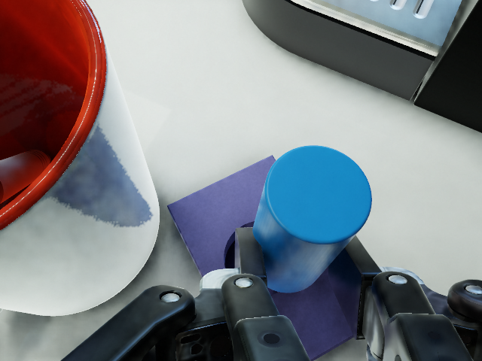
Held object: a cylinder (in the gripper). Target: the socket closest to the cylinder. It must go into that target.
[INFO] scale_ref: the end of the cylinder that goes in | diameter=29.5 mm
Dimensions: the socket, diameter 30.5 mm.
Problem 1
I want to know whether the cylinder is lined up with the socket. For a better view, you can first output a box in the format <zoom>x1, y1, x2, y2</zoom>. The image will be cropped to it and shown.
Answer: <zoom>200, 120, 410, 330</zoom>
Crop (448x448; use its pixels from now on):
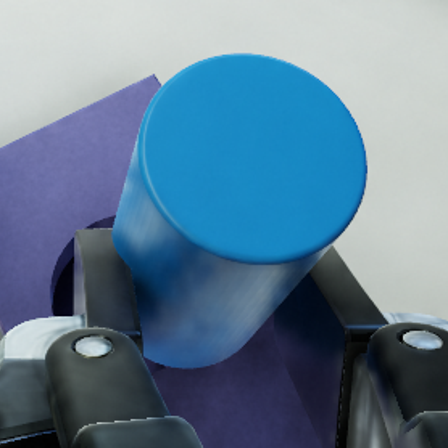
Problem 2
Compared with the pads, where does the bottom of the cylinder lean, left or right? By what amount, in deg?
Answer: 1° left
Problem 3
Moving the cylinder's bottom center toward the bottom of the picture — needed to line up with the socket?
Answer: no
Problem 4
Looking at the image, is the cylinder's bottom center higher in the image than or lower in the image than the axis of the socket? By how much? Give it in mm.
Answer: 1 mm lower
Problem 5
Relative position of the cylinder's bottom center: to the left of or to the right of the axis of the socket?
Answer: right
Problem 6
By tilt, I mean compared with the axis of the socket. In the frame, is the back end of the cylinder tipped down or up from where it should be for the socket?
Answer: up
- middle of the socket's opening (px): (131, 291)
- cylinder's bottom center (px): (182, 287)
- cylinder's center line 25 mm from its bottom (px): (206, 241)
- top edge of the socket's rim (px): (130, 214)
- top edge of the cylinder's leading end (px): (178, 210)
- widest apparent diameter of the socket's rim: 164 px
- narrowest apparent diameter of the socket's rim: 159 px
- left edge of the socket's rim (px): (50, 291)
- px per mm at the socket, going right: 5.4
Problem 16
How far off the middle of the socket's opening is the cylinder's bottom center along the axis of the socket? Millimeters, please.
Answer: Unclear when looking along the axis: about 0 to 14 mm. A side view would settle it.
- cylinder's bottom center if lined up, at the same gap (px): (134, 281)
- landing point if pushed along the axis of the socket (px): (178, 297)
